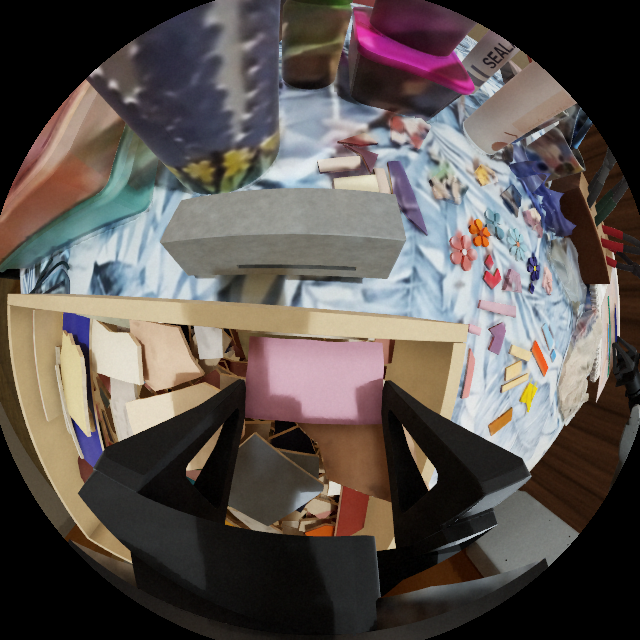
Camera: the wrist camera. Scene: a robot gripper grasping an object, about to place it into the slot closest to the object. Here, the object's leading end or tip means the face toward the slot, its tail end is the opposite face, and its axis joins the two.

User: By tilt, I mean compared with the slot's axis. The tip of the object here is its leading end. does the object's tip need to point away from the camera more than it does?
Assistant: yes

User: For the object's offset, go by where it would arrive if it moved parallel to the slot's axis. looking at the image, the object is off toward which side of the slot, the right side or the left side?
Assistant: the right side

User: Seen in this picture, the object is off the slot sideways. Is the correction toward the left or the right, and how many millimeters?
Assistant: Toward the left, 14 mm
